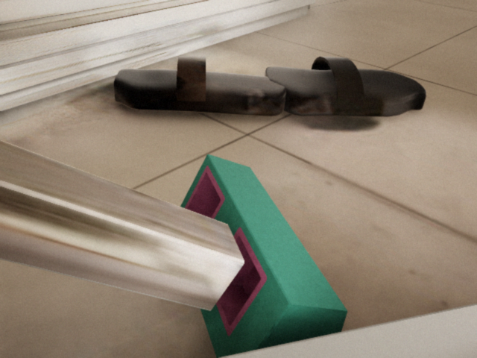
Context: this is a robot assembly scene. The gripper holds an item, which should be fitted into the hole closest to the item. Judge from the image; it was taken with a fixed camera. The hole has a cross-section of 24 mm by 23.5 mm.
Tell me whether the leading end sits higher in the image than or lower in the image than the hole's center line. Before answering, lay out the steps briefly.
Leading end at [218, 265], hole at [234, 279]
Gap along the axis ≈ 10.8 mm
Pushed straight in, it lands at [244, 270]
Its miss has a component of 10.9 px up in the image
Scale that way ≈ 2.78 px/mm
Offset = 10.9 / 2.78 = 3.9 mm
=> Higher

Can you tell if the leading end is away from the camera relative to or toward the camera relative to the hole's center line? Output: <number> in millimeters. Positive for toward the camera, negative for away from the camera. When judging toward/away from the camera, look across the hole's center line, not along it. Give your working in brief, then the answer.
Leading end at [218, 265], hole at [234, 279]
Gap along the axis ≈ 10.8 mm
Pushed straight in, it lands at [244, 270]
Its miss has a component of 8.2 px toward the camera
Scale that way ≈ 1.49 px/mm
Offset = 8.2 / 1.49 = 5.5 mm
=> 5.5

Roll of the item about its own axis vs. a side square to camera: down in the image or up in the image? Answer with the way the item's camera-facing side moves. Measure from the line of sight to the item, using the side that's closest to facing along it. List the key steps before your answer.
Across its leading end, its midline runs from [202, 289] to [235, 241]
Square to the camera, that would run from [209, 297] to [228, 234]
So it's rolled about 33° down in the image
=> Down

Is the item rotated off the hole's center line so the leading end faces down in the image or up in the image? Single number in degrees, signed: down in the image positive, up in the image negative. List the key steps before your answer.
Leading end at [218, 265]
50 mm back along its center line: [79, 222]
If it were straight, that would be at [73, 242]
The difference has a component of 20.4 px up in the image
At about 3.47 px/mm, that's 20.4 / 3.47 = 5.9 mm
Its rear end leans asin(5.9 / 50) = 7° that way, so its leading end points down in the image
=> 7

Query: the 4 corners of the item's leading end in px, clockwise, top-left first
[227, 223], [245, 262], [209, 312], [196, 268]

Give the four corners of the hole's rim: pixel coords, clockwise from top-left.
[238, 235], [261, 278], [229, 326], [211, 280]

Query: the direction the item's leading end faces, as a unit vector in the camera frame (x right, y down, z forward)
[0.80, 0.35, 0.48]

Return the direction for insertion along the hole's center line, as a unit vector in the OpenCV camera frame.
[0.83, 0.24, 0.51]

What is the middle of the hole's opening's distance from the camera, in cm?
16.3 cm

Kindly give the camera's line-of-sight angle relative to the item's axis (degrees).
60 deg

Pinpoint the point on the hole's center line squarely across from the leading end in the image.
[209, 275]
